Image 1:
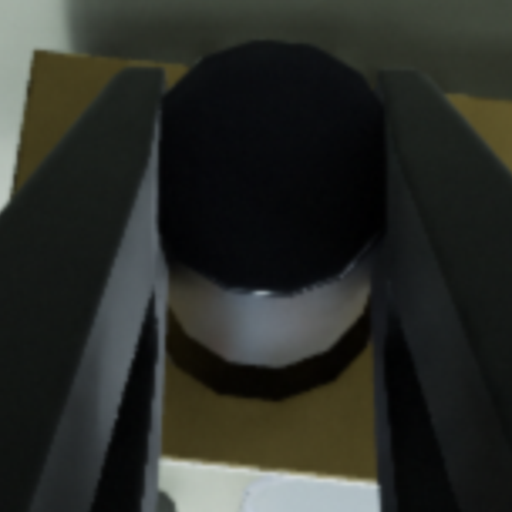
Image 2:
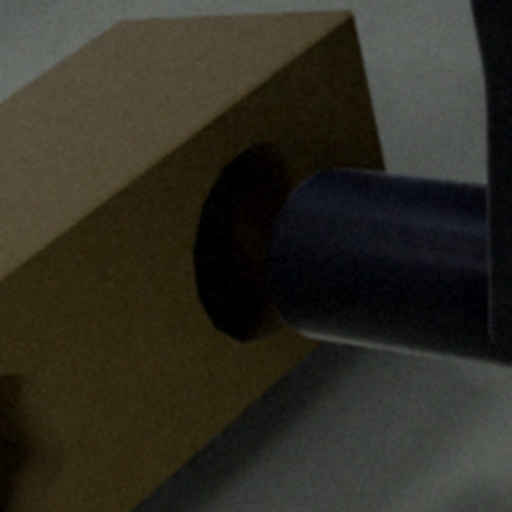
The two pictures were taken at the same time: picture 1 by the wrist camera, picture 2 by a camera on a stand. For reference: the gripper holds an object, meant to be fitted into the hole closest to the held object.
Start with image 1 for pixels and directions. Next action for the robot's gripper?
It's lined up and straight, so guide it straight in.
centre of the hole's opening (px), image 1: [263, 266]
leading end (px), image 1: [266, 254]
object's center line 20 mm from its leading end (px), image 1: [268, 220]
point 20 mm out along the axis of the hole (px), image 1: [262, 236]
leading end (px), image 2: [321, 252]
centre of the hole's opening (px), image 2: [262, 243]
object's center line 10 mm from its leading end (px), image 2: [400, 263]
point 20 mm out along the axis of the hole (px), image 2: [416, 262]
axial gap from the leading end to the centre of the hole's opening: 8.3 mm
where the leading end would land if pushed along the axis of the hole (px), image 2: [261, 245]
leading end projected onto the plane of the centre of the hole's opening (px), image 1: [267, 266]
